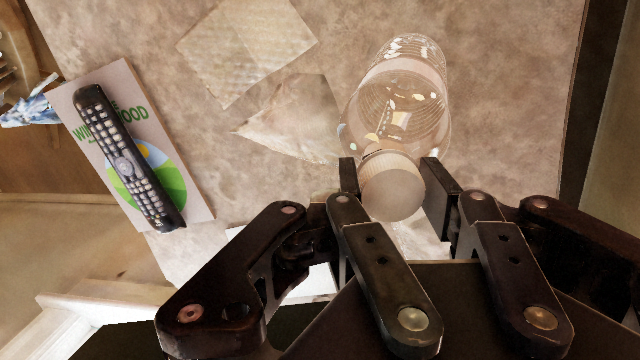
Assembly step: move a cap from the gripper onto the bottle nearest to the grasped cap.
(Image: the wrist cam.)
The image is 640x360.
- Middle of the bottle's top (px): [382, 171]
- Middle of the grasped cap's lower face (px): [386, 179]
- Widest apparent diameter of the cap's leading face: 67 px
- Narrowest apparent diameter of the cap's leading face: 57 px
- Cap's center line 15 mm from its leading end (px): [392, 196]
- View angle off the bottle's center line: 30°
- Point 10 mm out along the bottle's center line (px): [380, 182]
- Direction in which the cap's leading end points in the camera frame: [0.00, -0.48, 0.88]
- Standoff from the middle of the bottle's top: 7.0 mm
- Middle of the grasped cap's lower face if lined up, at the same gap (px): [381, 179]
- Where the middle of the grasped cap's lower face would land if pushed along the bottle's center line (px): [388, 171]
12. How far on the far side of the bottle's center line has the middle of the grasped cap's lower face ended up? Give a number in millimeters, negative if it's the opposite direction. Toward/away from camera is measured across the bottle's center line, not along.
-0.8
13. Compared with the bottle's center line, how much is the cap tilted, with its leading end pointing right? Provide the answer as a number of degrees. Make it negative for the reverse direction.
-15
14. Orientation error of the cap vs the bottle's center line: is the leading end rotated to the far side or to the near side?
Far side
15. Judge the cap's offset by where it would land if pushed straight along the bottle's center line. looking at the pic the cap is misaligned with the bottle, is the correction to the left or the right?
to the left
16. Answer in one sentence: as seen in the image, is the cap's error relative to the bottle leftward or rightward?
Its error is rightward.
